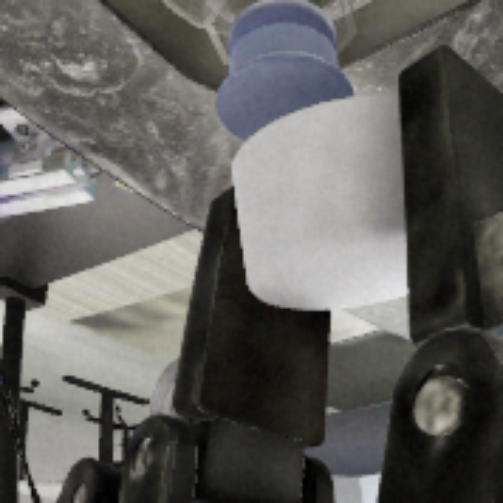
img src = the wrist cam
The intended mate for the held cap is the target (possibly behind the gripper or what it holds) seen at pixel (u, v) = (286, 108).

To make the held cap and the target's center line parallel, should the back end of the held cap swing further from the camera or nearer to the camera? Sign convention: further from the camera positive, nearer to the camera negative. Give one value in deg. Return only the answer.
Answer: -8
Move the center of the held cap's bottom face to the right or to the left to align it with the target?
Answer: left
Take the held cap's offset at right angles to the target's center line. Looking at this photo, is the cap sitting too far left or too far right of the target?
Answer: It's sitting too far right.
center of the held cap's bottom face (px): [345, 158]
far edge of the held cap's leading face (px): [345, 203]
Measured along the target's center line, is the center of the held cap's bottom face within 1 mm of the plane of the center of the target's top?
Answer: no
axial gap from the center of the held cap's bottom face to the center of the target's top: 9 mm
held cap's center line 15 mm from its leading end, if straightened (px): [359, 253]
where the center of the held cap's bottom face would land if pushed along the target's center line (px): [339, 110]
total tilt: 9°
